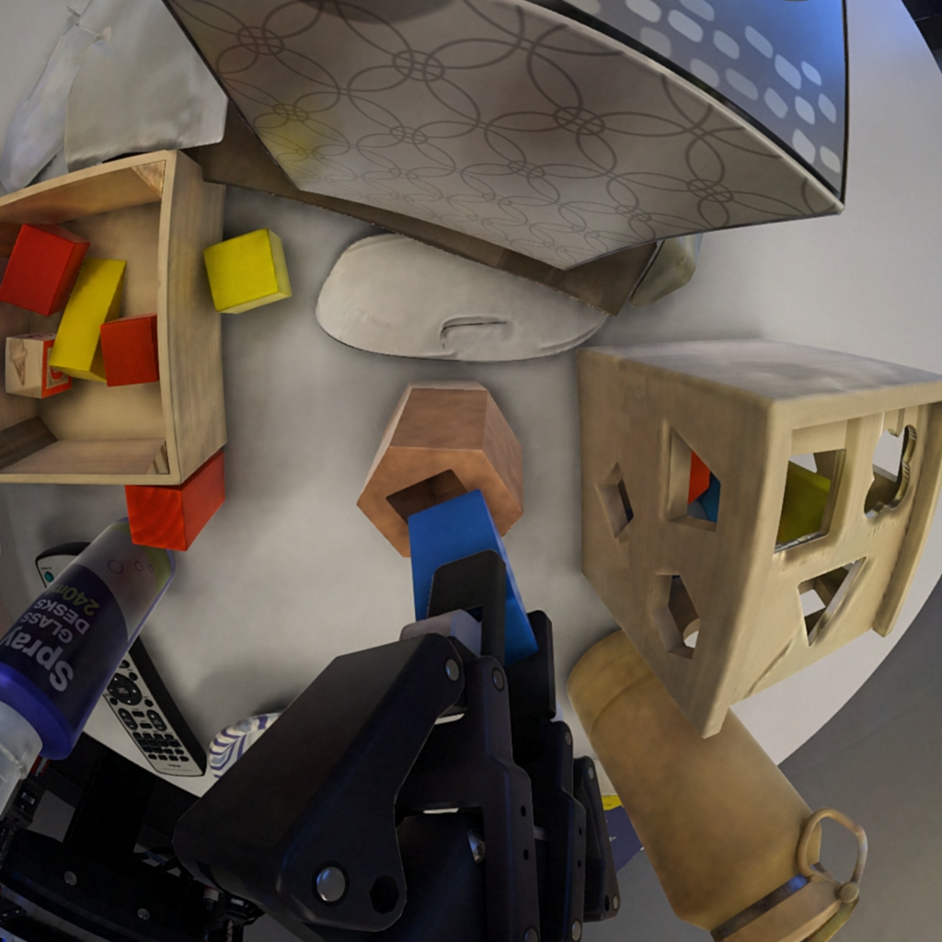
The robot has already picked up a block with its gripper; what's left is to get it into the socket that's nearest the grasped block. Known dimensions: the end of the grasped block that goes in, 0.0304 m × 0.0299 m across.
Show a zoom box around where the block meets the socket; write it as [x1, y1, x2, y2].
[320, 390, 610, 680]
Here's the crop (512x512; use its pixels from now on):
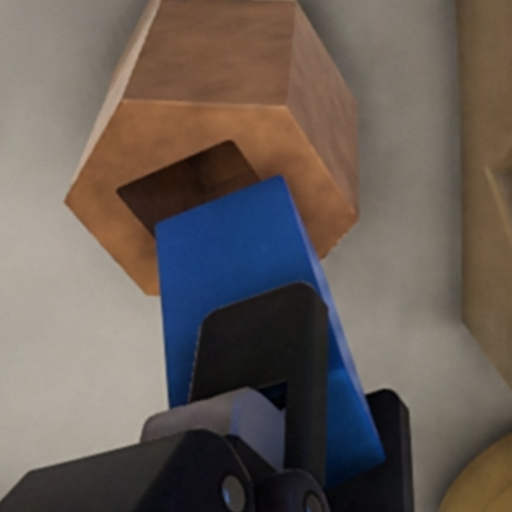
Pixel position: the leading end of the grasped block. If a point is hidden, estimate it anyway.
(241, 247)
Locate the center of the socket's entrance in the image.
(207, 213)
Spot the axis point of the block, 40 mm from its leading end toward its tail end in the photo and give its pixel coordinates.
(266, 373)
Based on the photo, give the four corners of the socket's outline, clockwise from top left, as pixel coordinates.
(112, 188), (231, 138), (301, 236), (187, 277)
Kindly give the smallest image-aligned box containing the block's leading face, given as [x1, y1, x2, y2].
[152, 171, 323, 314]
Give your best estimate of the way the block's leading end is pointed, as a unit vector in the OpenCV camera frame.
[-0.14, -0.49, 0.86]
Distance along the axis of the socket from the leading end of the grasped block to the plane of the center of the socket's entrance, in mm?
4.4 mm
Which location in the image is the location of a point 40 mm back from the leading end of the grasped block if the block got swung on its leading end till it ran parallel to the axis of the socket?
(220, 391)
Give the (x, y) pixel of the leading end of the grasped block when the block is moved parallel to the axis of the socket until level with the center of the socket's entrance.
(242, 233)
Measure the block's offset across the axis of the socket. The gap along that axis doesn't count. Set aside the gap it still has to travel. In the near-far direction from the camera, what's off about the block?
It's too far from the camera.
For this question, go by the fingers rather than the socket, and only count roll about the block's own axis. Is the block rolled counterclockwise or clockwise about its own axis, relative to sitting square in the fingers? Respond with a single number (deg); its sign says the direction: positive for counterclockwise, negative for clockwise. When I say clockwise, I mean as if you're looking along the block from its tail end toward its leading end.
-10
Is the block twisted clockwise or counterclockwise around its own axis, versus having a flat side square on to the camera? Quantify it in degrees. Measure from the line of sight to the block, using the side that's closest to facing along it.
counterclockwise, 12°
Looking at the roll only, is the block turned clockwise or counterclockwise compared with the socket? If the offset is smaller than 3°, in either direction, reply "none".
clockwise
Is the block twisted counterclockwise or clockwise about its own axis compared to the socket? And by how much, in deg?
clockwise, 10°
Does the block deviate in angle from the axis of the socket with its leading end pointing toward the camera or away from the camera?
away
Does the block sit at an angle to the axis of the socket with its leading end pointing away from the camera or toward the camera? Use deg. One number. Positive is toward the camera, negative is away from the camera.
-9
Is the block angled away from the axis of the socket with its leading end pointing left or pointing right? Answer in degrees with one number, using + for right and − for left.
-11
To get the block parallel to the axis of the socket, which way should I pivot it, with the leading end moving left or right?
right
